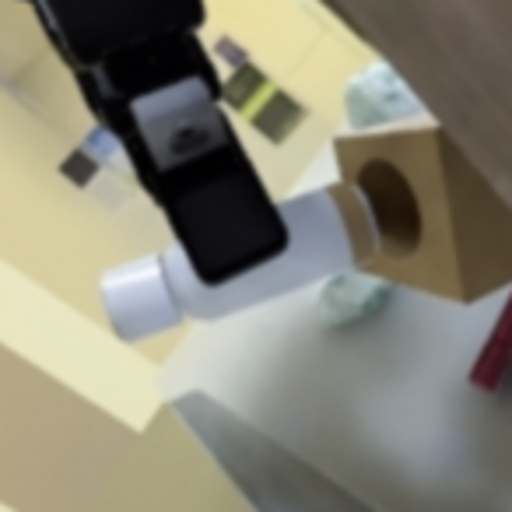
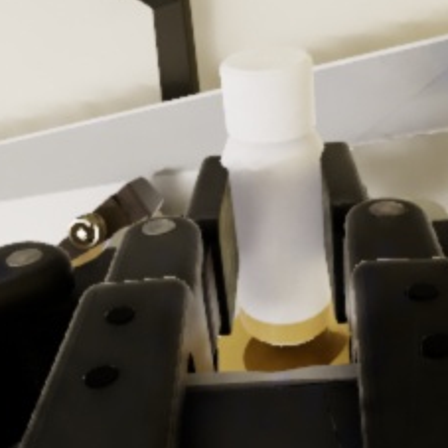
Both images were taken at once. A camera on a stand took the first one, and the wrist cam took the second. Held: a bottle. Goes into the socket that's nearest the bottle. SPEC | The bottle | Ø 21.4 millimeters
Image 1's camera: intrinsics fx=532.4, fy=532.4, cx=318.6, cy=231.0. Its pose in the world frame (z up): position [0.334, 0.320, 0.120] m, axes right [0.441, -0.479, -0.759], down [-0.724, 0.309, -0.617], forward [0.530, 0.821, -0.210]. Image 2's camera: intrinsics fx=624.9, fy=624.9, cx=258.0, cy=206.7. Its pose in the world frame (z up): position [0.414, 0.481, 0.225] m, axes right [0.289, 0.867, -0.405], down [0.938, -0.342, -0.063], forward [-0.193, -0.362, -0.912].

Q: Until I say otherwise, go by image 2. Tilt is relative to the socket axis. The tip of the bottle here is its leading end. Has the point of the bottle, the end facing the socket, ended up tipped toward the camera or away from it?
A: Away from it
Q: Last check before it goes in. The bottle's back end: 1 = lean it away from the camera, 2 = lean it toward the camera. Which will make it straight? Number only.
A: 1
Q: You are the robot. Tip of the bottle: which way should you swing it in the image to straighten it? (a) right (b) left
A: a
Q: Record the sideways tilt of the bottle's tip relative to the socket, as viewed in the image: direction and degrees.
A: Left, 13.7°
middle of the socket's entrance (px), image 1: [386, 210]
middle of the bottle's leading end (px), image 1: [363, 218]
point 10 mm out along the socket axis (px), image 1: [354, 221]
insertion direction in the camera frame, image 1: [0.85, -0.30, 0.43]
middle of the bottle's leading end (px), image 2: [286, 319]
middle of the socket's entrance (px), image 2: [295, 342]
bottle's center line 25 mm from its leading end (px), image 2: [279, 230]
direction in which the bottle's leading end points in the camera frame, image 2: [0.09, 0.87, 0.49]
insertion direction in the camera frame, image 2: [0.34, 0.85, 0.40]
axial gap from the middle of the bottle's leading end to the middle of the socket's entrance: 7.0 mm
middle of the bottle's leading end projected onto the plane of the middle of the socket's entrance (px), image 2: [296, 342]
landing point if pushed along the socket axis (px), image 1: [386, 210]
